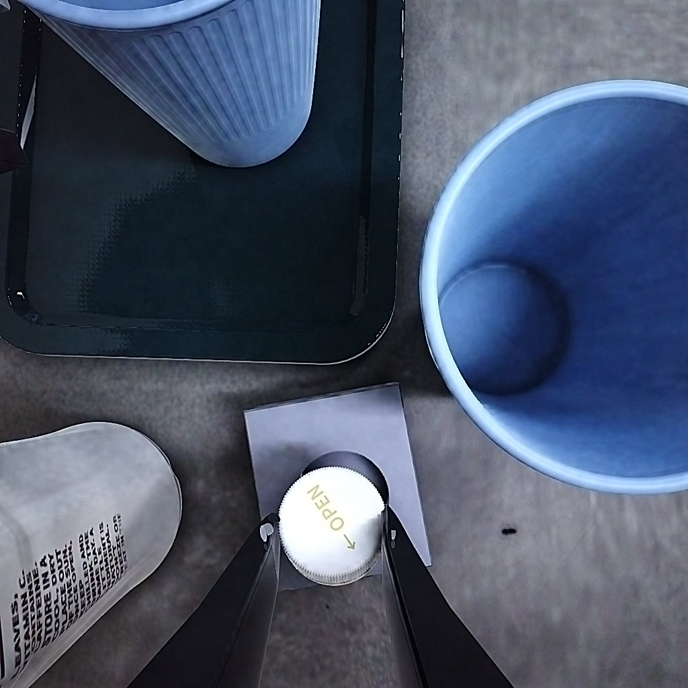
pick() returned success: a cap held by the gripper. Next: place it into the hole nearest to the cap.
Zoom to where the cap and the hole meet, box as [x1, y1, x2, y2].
[190, 400, 420, 630]
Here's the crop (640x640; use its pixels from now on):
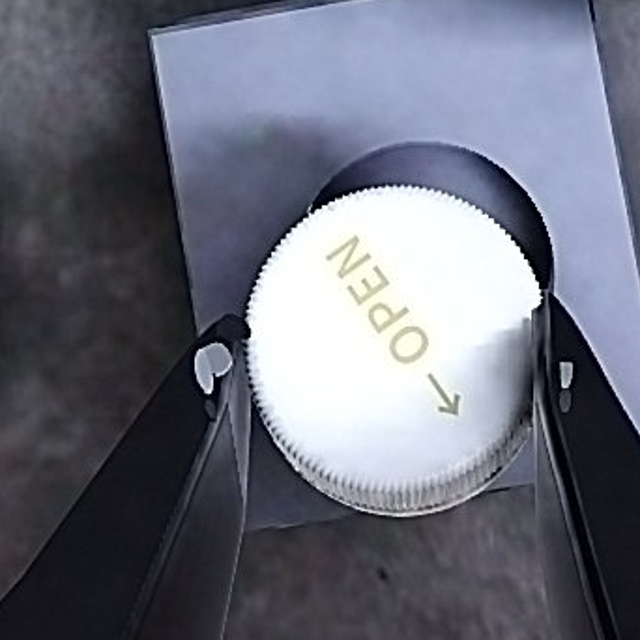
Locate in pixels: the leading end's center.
(403, 364)
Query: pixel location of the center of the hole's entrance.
(423, 273)
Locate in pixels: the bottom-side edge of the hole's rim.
(423, 406)
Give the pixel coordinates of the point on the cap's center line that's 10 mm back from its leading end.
(397, 342)
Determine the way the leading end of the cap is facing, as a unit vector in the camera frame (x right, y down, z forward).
[0.05, 0.51, 0.86]
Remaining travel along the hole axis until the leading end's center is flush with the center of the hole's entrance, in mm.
Hard to tell from nearly end-on: about 6 to 26 mm. A side view would help.
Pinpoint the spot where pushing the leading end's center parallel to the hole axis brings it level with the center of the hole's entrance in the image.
(412, 313)
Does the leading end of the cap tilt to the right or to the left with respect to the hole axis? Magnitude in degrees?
1.2° right
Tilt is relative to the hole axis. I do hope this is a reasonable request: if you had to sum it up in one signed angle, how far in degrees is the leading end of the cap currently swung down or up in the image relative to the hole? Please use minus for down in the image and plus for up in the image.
-27.8°
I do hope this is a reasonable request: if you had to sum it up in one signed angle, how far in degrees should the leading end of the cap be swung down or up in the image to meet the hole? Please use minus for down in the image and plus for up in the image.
+27.8°
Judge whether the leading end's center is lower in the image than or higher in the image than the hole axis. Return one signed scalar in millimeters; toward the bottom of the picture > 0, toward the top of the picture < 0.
4.7
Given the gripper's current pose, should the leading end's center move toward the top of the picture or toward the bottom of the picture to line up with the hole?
up
